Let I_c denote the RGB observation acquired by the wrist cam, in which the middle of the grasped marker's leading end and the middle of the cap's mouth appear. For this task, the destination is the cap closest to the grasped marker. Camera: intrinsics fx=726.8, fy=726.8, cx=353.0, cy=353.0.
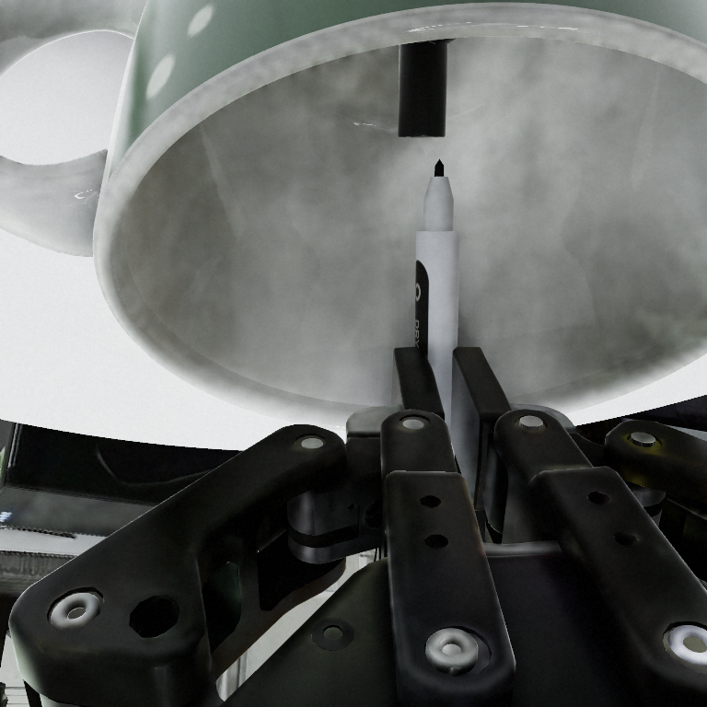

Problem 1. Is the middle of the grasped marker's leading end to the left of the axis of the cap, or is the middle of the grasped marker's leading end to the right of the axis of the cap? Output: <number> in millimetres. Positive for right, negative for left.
4.1
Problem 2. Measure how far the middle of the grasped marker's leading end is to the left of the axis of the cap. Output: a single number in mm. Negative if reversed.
-4.1
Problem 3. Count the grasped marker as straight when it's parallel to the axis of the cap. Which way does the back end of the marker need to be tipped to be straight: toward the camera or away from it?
The back end needs to be tipped away from the camera.
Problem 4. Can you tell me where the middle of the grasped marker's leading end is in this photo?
(439, 158)
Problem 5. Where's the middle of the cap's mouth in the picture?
(421, 137)
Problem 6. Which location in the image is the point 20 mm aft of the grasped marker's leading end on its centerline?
(437, 248)
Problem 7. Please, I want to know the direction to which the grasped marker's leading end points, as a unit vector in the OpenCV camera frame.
[0.00, -0.98, -0.19]
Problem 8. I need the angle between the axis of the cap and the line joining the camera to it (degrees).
89
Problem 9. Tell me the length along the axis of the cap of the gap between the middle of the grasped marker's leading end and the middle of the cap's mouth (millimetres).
4.5
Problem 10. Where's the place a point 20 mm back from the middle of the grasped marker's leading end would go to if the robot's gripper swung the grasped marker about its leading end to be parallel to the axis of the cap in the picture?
(436, 248)
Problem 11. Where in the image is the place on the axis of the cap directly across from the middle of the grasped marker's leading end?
(421, 158)
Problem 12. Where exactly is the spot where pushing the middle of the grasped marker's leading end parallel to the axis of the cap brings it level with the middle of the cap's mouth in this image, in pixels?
(440, 137)
